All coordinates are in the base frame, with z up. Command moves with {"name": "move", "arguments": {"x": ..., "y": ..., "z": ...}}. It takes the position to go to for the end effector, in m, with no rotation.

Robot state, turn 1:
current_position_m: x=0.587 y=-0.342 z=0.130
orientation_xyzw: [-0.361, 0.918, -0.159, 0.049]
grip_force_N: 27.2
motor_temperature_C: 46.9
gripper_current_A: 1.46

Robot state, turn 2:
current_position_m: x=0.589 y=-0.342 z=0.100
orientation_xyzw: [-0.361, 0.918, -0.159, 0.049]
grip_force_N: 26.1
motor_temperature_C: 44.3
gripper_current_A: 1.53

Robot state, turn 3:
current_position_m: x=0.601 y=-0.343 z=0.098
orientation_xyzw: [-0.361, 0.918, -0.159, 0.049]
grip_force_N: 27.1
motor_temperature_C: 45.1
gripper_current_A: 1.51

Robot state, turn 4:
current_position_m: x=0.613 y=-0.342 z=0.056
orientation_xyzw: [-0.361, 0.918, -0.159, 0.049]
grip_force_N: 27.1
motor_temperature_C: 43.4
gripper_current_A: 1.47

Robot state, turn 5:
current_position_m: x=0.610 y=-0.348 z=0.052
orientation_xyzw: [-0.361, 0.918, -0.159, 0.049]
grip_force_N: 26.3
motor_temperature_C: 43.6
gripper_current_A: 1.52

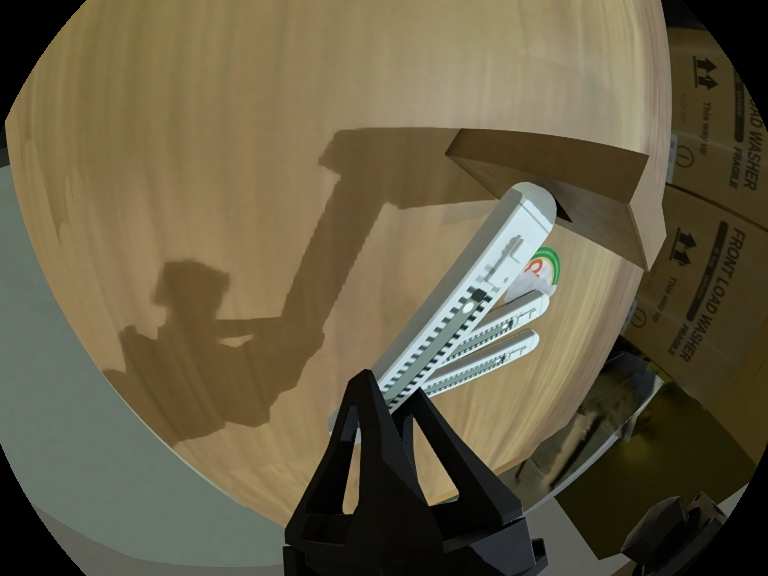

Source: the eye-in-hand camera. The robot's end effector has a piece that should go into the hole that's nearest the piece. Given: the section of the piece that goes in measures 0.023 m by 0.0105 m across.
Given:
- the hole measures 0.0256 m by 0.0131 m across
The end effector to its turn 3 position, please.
{"name": "move", "arguments": {"x": 0.601, "y": -0.343, "z": 0.098}}
